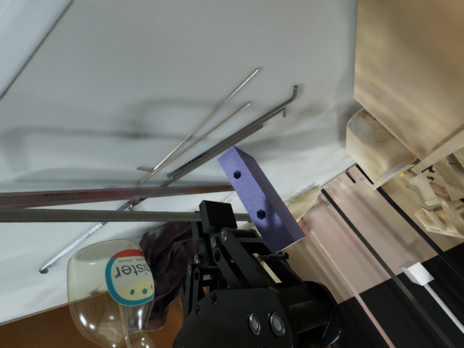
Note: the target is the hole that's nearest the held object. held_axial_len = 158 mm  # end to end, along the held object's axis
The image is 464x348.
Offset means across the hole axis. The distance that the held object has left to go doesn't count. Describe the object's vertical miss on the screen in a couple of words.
Too far down
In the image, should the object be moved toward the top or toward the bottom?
Top
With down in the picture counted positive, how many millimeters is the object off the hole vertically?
2.0 mm
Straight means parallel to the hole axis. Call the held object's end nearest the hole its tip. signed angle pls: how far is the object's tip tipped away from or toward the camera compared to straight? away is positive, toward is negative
-24.4°
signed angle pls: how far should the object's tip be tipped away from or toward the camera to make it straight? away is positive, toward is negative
+24.4°
